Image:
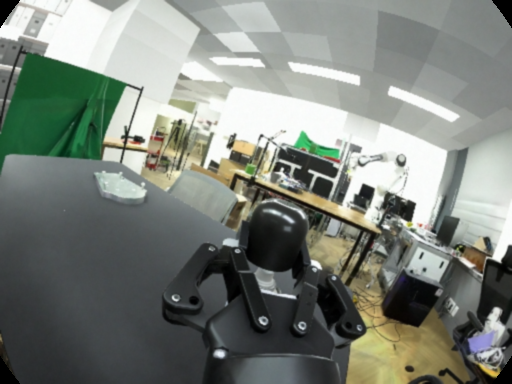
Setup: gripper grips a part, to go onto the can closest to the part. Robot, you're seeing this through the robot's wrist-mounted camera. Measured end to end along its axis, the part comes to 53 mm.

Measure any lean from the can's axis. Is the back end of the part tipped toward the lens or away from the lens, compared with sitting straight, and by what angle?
Toward the lens, 3°
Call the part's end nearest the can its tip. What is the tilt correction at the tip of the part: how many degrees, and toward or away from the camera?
3° toward the camera
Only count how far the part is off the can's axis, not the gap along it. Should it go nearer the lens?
No
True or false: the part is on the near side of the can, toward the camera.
True
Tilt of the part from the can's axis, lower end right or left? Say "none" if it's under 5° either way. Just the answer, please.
none
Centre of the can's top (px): (266, 269)
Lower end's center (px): (266, 254)
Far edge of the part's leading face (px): (271, 244)
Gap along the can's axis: 17.4 mm
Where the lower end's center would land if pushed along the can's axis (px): (260, 269)
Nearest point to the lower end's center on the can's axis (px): (272, 254)
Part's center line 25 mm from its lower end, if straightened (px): (276, 231)
